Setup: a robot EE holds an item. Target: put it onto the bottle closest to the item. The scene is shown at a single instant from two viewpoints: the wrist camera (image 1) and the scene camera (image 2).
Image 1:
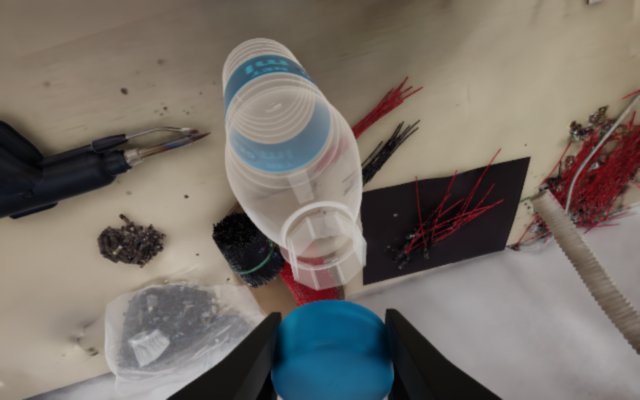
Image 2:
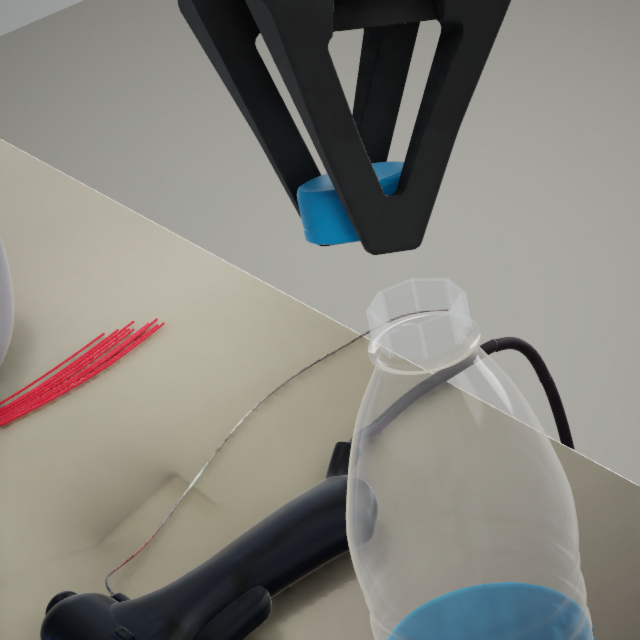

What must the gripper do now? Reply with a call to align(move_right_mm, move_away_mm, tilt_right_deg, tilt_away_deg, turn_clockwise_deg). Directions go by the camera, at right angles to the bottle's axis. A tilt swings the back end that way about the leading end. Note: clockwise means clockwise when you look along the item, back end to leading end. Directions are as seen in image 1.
align(7.2, -6.2, 13, 8, 0)
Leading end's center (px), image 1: [332, 339]
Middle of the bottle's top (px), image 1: [330, 262]
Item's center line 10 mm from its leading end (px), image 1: [332, 370]
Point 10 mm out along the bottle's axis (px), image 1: [338, 284]
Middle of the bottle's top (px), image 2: [415, 301]
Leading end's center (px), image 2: [365, 227]
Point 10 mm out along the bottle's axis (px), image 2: [408, 269]
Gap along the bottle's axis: 23.4 mm
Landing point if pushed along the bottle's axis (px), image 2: [381, 303]
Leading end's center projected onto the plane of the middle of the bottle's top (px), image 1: [314, 281]
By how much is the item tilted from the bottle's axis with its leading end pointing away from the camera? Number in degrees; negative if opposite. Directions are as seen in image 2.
-15
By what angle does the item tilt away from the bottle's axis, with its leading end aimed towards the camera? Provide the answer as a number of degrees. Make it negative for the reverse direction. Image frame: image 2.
+15
